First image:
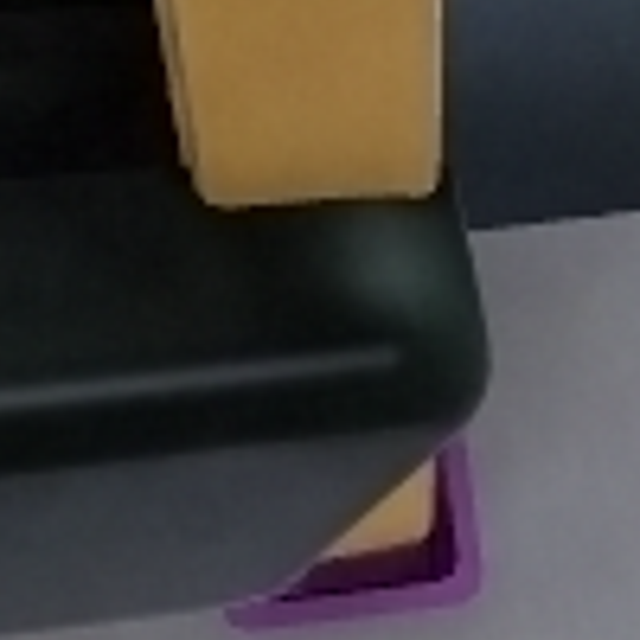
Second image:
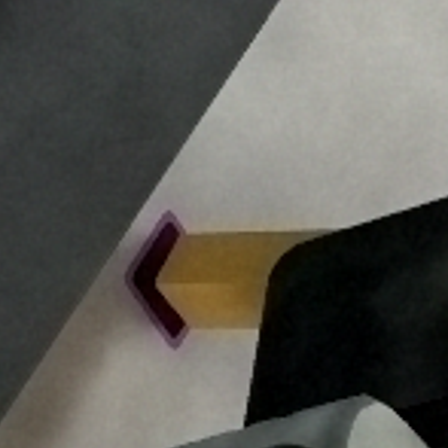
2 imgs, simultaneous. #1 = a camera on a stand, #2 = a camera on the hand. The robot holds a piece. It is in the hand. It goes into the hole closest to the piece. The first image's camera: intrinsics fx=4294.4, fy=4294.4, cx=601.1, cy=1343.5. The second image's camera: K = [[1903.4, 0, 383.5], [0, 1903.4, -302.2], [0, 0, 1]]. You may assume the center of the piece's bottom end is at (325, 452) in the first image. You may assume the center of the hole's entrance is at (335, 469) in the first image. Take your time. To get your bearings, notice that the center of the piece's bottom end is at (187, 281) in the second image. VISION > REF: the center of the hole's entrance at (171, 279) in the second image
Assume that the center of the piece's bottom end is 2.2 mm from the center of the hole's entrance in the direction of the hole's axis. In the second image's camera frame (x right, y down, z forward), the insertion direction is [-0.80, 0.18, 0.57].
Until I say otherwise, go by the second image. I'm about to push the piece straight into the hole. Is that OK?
Not yet. Turn the piece 5° clockwise, as seen from its rear end. Then push it straight in.
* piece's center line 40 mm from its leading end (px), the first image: (292, 41)
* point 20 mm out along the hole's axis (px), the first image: (316, 302)
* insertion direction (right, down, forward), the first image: [-0.03, 0.04, 1.00]
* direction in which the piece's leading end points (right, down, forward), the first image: [-0.04, 0.04, 1.00]
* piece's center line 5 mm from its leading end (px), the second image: (227, 280)
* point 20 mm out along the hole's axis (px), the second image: (337, 278)
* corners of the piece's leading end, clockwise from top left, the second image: (181, 231), (219, 278), (192, 331), (153, 283)
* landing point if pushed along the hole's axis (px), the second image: (170, 281)
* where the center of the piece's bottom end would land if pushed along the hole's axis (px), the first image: (327, 469)
